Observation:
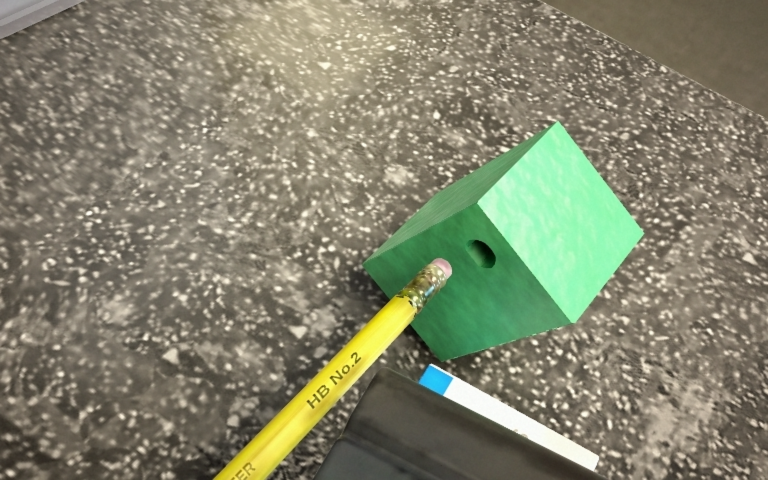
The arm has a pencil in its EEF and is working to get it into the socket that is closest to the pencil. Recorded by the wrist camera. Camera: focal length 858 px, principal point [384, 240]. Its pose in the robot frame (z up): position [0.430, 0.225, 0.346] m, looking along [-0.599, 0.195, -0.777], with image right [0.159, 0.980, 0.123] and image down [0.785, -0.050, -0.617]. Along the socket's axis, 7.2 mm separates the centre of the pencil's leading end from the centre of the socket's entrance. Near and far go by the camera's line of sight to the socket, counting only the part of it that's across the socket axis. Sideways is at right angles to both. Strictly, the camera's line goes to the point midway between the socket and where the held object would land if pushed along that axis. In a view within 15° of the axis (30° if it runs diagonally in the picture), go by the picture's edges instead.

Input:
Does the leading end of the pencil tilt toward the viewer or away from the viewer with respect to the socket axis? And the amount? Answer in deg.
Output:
9.7 deg away
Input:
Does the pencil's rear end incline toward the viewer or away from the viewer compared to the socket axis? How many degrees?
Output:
9.7 deg toward
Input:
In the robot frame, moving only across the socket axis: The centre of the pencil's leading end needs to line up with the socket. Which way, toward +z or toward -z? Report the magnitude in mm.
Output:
5 mm +z
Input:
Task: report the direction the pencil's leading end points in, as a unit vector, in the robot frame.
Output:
[-0.71, 0.69, -0.16]
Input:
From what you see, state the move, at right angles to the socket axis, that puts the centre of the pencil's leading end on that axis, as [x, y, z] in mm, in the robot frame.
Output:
[4.7, 4.4, 4.6]
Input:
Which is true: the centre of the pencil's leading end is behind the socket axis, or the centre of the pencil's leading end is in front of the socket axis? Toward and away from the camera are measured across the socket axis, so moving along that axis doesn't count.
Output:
behind
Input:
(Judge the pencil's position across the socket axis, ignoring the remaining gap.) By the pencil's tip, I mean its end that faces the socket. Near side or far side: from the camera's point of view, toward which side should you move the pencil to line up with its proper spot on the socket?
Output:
Near side
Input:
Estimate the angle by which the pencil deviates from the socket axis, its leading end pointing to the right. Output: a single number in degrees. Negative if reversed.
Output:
-0.2
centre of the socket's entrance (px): [480, 253]
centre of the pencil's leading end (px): [443, 266]
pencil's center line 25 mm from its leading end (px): [394, 317]
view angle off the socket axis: 52.7 deg
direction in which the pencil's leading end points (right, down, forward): [0.54, -0.49, 0.68]
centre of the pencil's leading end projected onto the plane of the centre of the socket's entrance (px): [457, 251]
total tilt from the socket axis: 9.7 deg
